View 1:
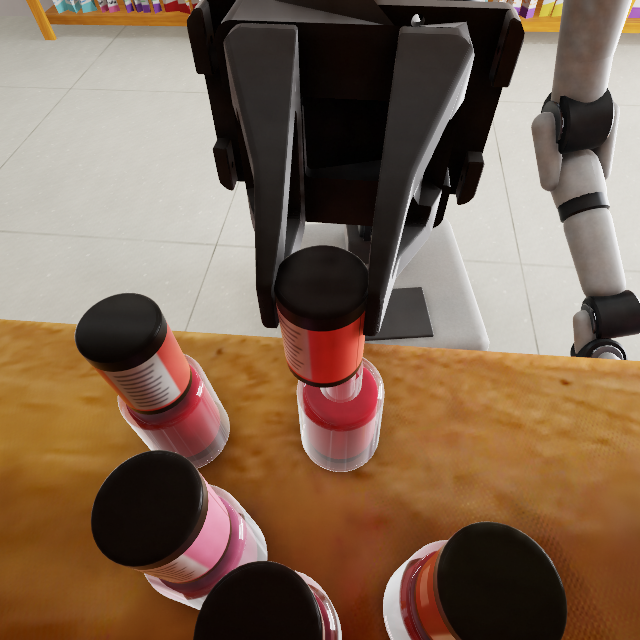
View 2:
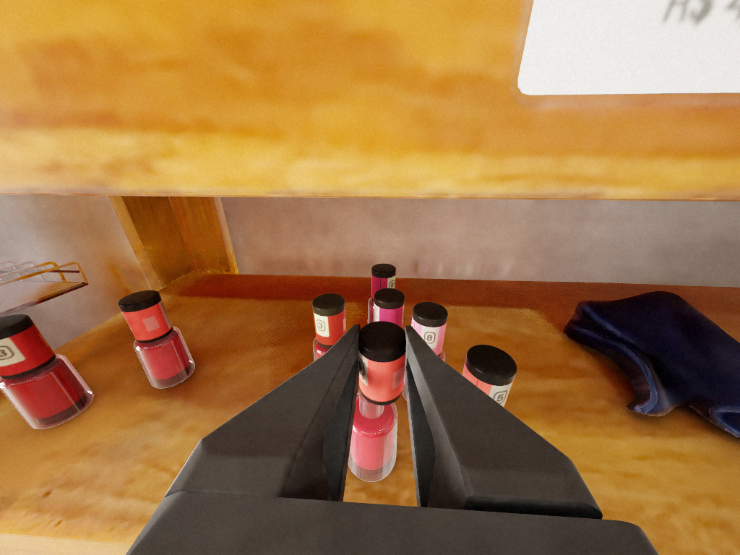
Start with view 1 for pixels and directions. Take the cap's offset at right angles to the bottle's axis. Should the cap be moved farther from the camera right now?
No
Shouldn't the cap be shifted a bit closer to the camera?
Yes
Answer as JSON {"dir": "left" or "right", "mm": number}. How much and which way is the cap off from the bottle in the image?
{"dir": "left", "mm": 5}
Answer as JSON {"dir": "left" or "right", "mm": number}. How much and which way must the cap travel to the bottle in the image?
{"dir": "right", "mm": 5}
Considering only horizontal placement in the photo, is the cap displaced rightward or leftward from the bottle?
It's displaced leftward.
